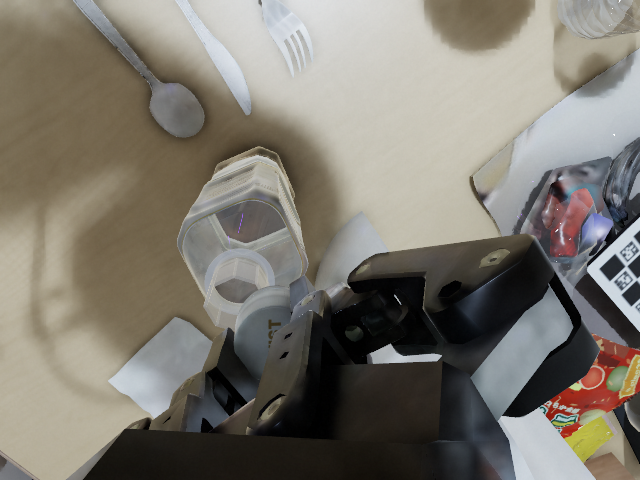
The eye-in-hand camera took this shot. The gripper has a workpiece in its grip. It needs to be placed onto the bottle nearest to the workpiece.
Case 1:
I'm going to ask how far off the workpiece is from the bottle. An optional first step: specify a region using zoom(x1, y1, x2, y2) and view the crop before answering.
zoom(180, 200, 400, 420)
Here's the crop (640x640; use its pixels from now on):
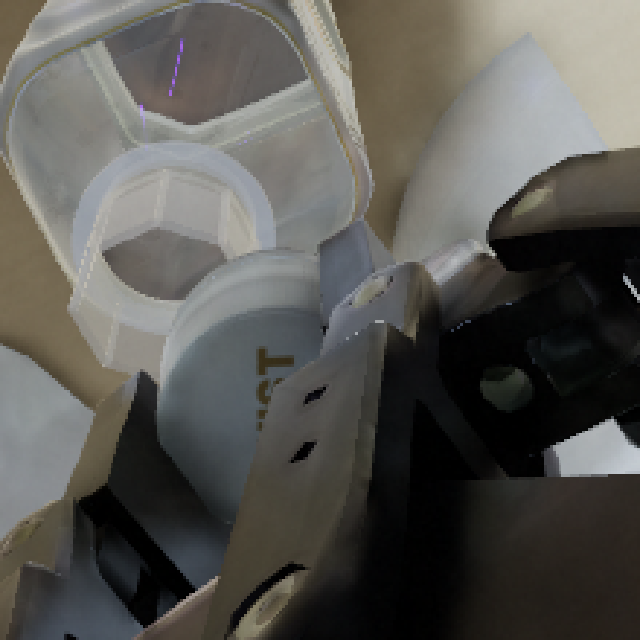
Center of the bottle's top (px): (164, 304)
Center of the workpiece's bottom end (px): (275, 359)
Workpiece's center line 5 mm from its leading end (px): (275, 372)
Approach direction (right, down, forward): [-0.10, -0.34, 0.93]
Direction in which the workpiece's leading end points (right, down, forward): [-0.10, -0.16, 0.98]
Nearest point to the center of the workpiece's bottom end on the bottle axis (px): (161, 324)
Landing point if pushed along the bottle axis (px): (275, 338)
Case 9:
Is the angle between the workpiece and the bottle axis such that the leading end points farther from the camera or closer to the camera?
Farther
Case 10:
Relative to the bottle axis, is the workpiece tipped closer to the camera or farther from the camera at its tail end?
Closer
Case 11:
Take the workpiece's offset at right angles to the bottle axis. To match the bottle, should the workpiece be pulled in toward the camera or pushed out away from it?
Pulled in
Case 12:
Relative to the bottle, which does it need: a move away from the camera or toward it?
toward
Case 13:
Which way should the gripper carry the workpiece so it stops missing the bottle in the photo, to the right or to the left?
It should carry it to the left.
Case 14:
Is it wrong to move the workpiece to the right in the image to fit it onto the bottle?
Yes
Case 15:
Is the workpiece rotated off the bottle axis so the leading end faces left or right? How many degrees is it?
Right, 1.0°
